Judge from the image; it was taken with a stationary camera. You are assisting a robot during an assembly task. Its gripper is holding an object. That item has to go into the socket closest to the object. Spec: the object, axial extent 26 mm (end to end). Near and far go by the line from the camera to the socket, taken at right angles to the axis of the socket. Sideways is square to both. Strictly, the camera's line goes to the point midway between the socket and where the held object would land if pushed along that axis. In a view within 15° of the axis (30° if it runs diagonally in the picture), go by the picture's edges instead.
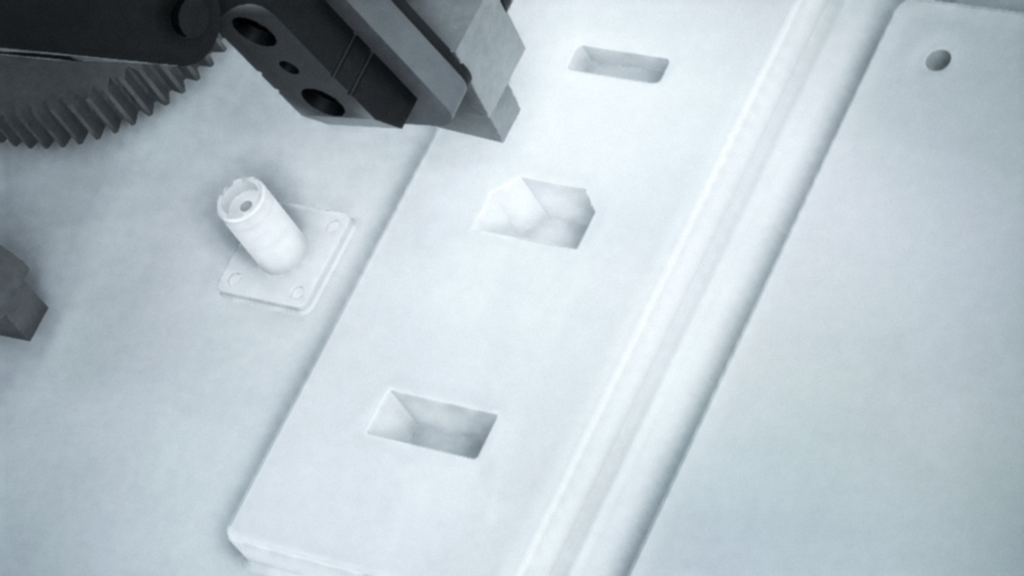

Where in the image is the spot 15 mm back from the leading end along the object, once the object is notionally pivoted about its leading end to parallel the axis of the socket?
(422, 46)
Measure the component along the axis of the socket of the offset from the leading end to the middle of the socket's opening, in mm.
24.7
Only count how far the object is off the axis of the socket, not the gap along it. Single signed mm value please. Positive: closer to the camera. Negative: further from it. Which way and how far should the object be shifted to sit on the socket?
1.7
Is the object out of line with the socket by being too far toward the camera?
No
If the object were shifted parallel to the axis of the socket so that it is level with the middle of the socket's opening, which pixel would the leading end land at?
(531, 204)
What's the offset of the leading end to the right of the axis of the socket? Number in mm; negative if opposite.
-0.2
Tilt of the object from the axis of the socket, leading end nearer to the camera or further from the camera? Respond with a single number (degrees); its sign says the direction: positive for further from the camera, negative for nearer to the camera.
5
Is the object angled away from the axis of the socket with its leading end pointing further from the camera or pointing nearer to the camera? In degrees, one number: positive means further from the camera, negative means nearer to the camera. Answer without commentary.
5
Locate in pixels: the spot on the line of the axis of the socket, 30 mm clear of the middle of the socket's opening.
(455, 92)
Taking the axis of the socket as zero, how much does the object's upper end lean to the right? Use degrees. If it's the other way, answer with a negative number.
4
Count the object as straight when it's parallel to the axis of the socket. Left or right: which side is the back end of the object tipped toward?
Right
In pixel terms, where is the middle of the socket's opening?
(537, 210)
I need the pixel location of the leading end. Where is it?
(465, 108)
